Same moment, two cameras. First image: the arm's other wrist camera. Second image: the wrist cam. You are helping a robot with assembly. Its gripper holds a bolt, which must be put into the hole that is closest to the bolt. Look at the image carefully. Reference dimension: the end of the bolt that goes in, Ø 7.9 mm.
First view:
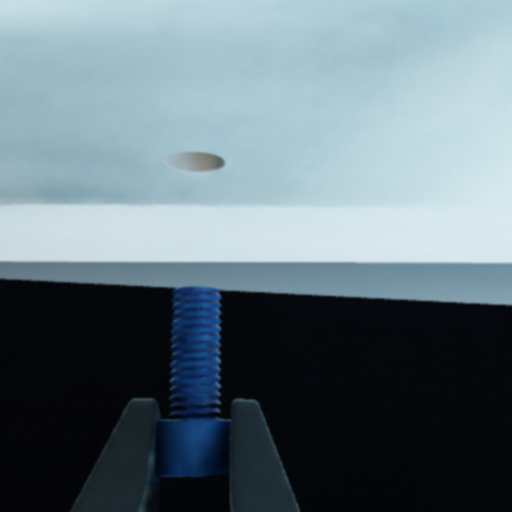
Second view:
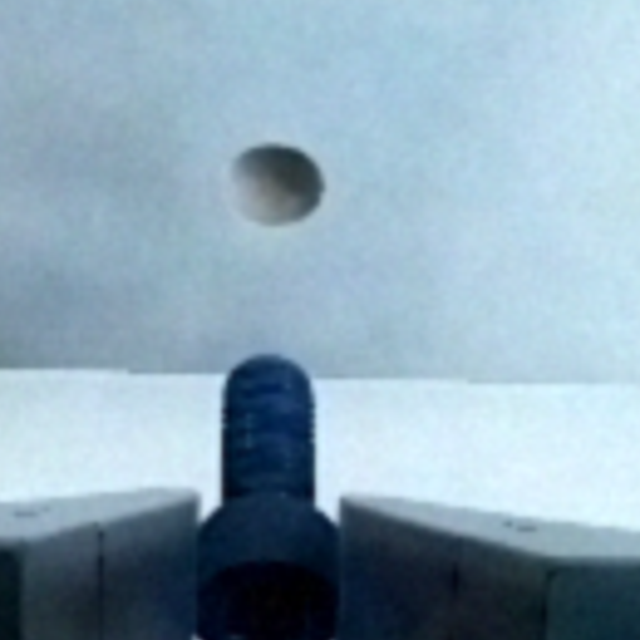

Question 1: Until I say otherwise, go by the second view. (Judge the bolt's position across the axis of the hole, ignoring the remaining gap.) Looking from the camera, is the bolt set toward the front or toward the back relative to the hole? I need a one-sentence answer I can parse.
It is set toward the back.
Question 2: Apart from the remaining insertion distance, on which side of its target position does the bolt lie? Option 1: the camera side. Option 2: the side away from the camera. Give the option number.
2
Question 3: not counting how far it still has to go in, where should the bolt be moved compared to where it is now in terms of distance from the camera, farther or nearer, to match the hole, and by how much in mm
nearer, 9 mm
